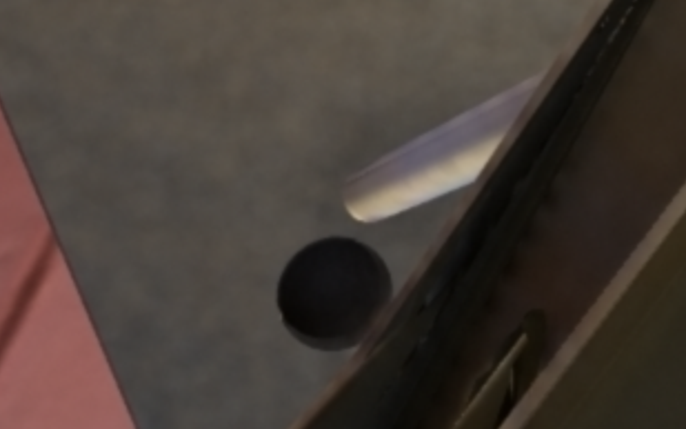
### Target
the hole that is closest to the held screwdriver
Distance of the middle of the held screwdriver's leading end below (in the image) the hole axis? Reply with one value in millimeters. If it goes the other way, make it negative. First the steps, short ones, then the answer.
Leading end at (370, 193), hole at (334, 293)
Gap along the axis ≈ 14.8 mm
Pushed straight in, it lands at (362, 195)
Its miss has a component of 98.7 px toward the top of the picture
Scale that way ≈ 13.23 px/mm
Offset = 98.7 / 13.23 = 7.5 mm
So: -7.5
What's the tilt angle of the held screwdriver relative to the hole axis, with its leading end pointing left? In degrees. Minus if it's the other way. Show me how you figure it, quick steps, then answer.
Leading end at (370, 193)
20 mm back along its center line: (452, 155)
If it were straight, that would be at (383, 191)
The difference has a component of 67.4 px right
At about 15.71 px/mm, that's 67.4 / 15.71 = 4.3 mm
Its back end leans asin(4.3 / 20) = 12° that way, so its leading end points left
So: 12
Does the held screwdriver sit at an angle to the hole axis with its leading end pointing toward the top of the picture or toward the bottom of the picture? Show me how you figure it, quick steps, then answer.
Leading end at (370, 193)
20 mm back along its center line: (452, 155)
If it were straight, that would be at (383, 191)
The difference has a component of 36.2 px toward the top of the picture
At about 15.6 px/mm, that's 36.2 / 15.6 = 2.3 mm
Its back end leans asin(2.3 / 20) = 7° that way, so its leading end points toward the bottom of the picture
So: Down
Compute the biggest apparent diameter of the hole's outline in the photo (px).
119 px
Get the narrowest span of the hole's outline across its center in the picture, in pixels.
111 px
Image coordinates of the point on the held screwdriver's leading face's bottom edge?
(369, 221)
